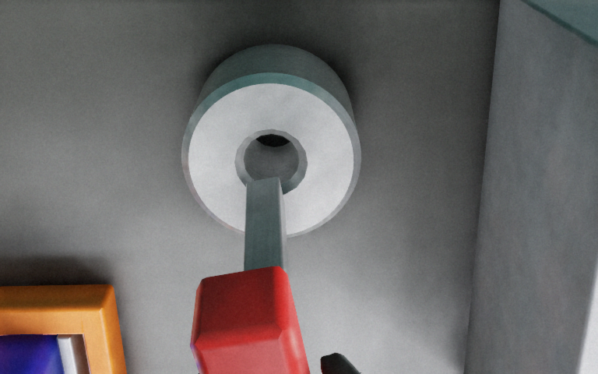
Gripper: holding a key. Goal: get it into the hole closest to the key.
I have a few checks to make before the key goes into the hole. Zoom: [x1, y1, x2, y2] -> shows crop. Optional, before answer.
[150, 80, 370, 300]
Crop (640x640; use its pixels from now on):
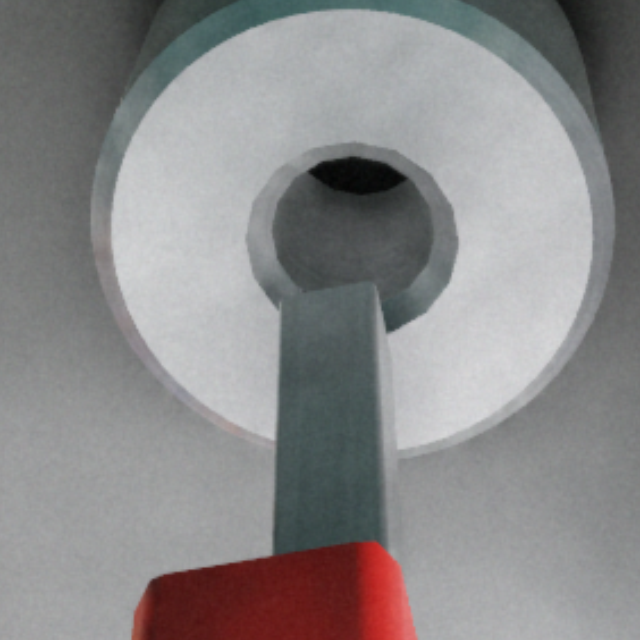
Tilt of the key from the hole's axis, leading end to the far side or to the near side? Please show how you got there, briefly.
If it were straight, the key would be seen about 25° from end-on
It's seen about 31° from end-on
Its rear end leans 31 - 25 = 6° to the far side, so its leading end points to the near side
Answer: Near side
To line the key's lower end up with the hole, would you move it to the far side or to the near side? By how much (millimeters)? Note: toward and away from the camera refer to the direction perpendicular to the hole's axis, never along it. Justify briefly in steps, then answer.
Leading end at (335, 326), hole at (352, 242)
Gap along the axis ≈ 5.4 mm
Pushed straight in, it lands at (338, 299)
Its miss has a component of 57.9 px to the far side
Scale that way ≈ 10.93 px/mm
Offset = 57.9 / 10.93 = 5.3 mm
Answer: Near side, 5.3 mm
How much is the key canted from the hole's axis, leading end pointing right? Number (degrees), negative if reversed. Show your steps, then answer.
Leading end at (335, 326)
30 mm back along its center line: (339, 550)
If it were straight, that would be at (319, 512)
The difference has a component of 23.9 px right
At about 14.5 px/mm, that's 23.9 / 14.5 = 1.6 mm
Its rear end leans asin(1.6 / 30) = 3° that way, so its leading end points left
Answer: -3
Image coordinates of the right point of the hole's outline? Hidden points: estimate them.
(451, 250)
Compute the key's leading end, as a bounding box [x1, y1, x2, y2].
[277, 276, 392, 375]
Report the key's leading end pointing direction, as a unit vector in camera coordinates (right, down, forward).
[-0.05, -0.51, 0.86]
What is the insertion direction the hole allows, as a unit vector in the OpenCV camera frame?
[0.00, -0.42, 0.91]
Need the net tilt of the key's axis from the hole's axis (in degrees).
7 deg
